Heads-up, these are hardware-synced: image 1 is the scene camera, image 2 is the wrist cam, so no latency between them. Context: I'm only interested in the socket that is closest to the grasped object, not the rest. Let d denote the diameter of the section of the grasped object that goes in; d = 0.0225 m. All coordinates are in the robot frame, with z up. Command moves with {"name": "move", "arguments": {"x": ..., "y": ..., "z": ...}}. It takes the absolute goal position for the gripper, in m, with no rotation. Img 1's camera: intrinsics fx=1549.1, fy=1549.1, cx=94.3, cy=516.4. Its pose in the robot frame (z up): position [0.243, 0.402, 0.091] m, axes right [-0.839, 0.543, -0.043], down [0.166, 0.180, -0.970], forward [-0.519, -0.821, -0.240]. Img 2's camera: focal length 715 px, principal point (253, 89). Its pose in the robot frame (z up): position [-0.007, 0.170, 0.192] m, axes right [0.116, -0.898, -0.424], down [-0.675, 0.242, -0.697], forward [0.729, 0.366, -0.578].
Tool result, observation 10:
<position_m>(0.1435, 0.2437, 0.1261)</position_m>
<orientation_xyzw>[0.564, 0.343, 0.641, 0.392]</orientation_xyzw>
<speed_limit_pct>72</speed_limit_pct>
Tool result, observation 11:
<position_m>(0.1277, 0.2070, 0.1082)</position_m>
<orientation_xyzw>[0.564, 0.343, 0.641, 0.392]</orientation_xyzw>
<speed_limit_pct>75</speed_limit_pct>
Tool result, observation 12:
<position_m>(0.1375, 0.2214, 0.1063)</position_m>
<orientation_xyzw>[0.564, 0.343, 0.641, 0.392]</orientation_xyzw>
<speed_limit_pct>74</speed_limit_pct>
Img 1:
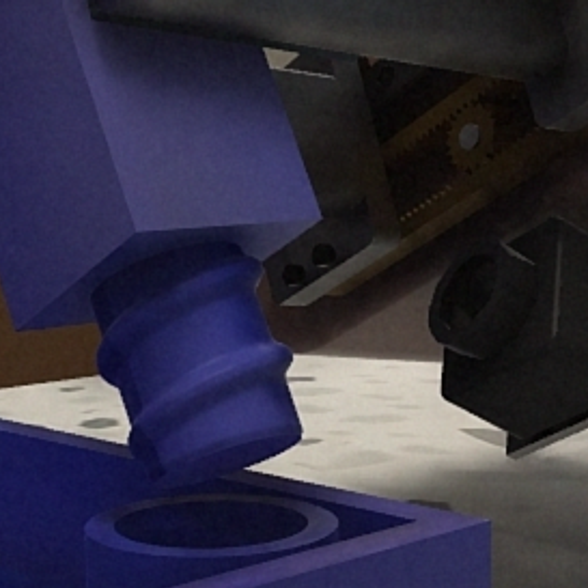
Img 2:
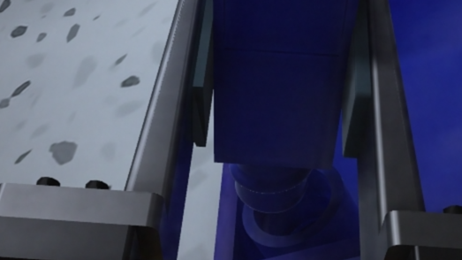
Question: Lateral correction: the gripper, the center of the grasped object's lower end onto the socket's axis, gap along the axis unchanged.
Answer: {"name": "move", "arguments": {"x": 0.1381, "y": 0.2183, "z": 0.1063}}
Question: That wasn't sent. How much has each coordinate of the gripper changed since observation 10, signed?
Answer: (-0.0060, -0.0223, -0.0198)
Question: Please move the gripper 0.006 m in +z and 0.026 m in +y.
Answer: {"name": "move", "arguments": {"x": 0.1375, "y": 0.2474, "z": 0.1123}}
